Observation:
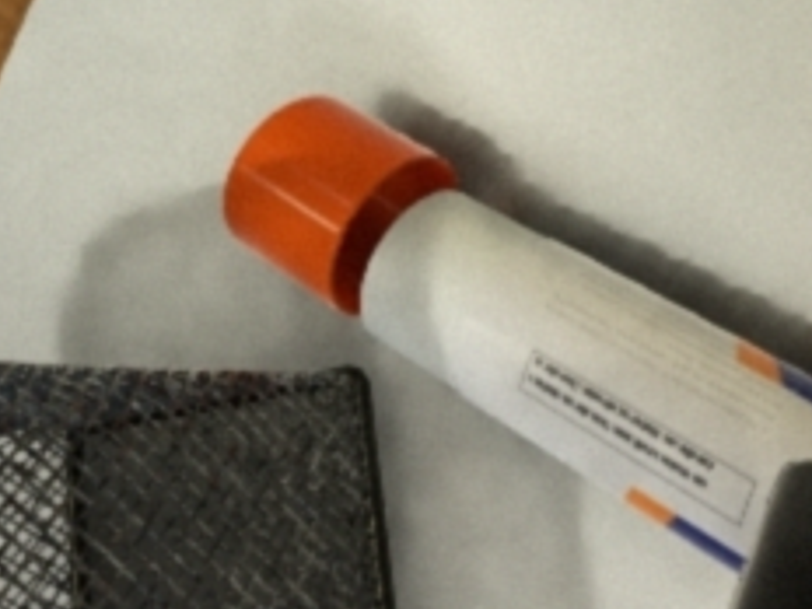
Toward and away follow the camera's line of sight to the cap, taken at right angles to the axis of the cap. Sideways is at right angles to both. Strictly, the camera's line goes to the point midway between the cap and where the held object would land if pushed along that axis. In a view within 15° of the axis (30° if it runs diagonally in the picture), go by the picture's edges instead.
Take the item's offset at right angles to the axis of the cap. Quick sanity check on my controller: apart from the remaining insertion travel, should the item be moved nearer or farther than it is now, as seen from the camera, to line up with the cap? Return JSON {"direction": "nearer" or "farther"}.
{"direction": "nearer"}

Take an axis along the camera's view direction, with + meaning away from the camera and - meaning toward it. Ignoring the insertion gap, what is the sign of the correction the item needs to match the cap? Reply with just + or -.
-

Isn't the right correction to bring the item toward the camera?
Yes

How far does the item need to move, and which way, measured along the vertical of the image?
2 mm toward the top

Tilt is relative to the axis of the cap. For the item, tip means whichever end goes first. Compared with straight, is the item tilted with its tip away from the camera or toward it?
It's tilted with its tip away from the camera.
